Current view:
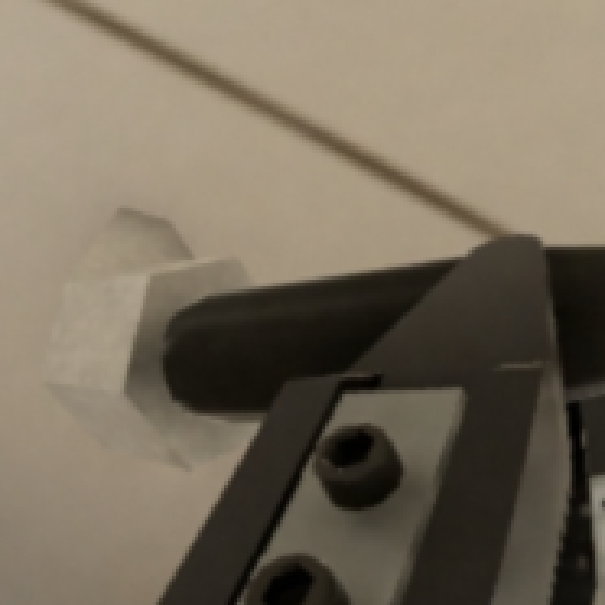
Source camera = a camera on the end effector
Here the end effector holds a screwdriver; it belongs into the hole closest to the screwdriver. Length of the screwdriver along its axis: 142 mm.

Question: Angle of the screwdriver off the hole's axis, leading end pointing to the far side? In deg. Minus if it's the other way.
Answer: -14
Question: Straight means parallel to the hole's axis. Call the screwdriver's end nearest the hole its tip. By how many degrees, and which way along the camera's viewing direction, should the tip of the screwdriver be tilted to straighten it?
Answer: 14° away from the camera
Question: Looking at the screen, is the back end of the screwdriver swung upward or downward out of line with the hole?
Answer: upward
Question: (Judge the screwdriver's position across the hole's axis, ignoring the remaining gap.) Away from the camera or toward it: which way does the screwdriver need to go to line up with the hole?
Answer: away
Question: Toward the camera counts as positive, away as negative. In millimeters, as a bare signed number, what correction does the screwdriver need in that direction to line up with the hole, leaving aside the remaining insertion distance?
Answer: -9
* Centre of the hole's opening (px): (214, 360)
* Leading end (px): (191, 360)
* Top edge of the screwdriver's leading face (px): (189, 304)
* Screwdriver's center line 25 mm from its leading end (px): (344, 348)
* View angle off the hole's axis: 39°
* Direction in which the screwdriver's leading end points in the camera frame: [-0.89, 0.17, 0.42]
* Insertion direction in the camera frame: [-0.76, 0.13, 0.64]
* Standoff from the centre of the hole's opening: 0.6 cm
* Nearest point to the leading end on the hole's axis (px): (237, 361)
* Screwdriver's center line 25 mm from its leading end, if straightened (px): (316, 364)
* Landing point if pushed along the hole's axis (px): (168, 359)
